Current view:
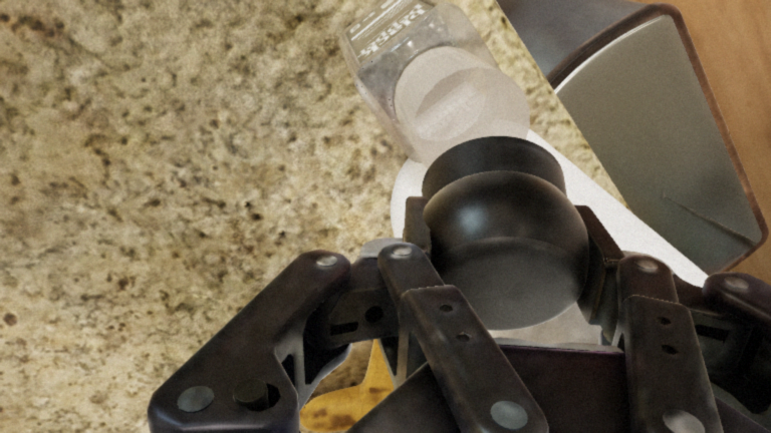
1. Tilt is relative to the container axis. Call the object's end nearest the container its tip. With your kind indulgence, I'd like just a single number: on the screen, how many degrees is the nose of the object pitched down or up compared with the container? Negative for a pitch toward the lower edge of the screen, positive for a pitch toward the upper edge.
+21°
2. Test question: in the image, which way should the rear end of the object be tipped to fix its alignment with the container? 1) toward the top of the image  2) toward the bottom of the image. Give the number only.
1
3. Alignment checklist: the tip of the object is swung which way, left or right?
right
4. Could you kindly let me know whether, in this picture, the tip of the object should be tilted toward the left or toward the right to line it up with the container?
The tip should be tilted toward the left.
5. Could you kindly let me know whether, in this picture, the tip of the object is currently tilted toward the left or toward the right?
The tip is tilted toward the right.
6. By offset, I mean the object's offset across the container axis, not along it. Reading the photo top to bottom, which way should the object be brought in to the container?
Toward the top
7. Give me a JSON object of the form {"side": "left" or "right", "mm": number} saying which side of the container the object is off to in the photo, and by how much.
{"side": "right", "mm": 5}
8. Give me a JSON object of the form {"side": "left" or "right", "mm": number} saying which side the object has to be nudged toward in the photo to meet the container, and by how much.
{"side": "left", "mm": 5}
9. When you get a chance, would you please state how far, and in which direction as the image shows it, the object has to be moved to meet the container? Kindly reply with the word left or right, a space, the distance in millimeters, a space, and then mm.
left 5 mm
